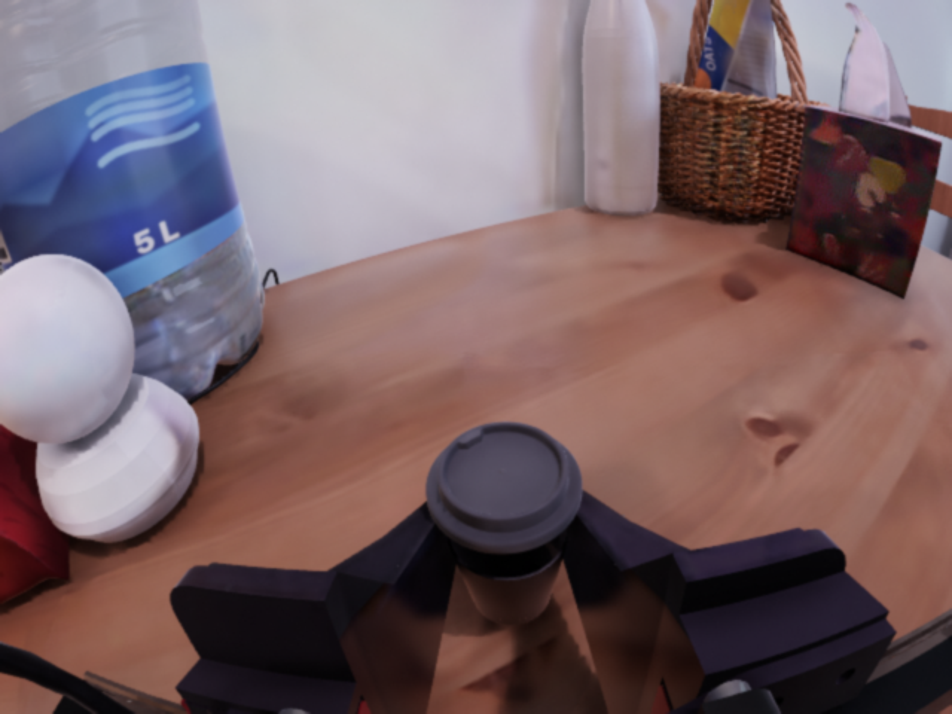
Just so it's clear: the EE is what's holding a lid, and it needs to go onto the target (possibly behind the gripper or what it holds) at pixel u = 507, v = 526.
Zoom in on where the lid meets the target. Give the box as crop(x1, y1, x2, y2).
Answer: crop(390, 340, 670, 620)
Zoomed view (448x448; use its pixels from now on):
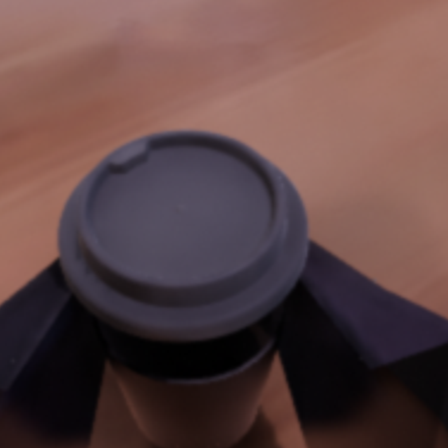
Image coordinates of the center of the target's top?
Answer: (189,297)
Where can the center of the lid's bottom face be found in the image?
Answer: (183,236)
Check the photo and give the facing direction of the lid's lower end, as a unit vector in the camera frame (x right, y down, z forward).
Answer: [0.08, 0.81, 0.58]
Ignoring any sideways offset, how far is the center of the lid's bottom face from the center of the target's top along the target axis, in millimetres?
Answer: 11.6 mm
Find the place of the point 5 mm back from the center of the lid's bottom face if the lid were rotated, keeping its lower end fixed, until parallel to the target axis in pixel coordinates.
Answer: (181,214)
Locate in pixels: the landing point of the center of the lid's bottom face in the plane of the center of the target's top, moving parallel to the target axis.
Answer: (186,281)
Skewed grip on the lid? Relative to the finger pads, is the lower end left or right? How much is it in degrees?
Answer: 0°
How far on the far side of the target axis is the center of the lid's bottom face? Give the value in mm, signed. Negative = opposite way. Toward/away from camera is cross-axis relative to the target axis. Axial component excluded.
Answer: +3.1
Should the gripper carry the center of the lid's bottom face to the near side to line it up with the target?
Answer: Yes
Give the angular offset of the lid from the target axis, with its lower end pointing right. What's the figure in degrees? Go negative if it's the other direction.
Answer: 0
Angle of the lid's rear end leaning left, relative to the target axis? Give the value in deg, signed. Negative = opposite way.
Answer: 0
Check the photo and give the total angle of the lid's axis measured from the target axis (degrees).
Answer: 1°
